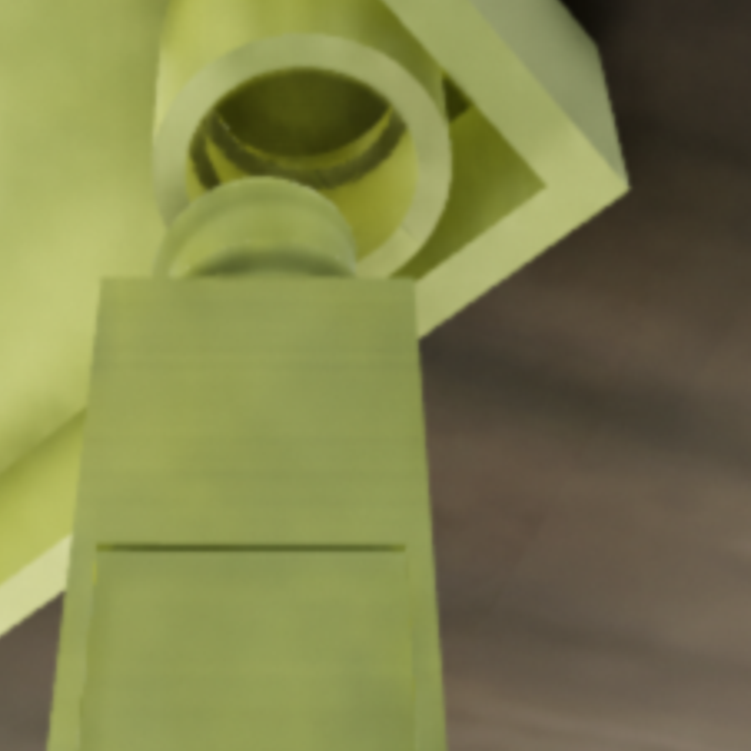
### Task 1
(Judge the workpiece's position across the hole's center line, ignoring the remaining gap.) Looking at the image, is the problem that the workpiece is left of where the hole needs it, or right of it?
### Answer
It's left of it.
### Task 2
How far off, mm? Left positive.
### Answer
4.3 mm
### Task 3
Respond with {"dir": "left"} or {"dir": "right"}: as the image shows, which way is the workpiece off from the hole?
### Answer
{"dir": "left"}
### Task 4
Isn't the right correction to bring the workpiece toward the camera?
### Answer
Yes
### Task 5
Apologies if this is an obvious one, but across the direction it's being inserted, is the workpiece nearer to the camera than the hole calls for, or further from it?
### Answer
further
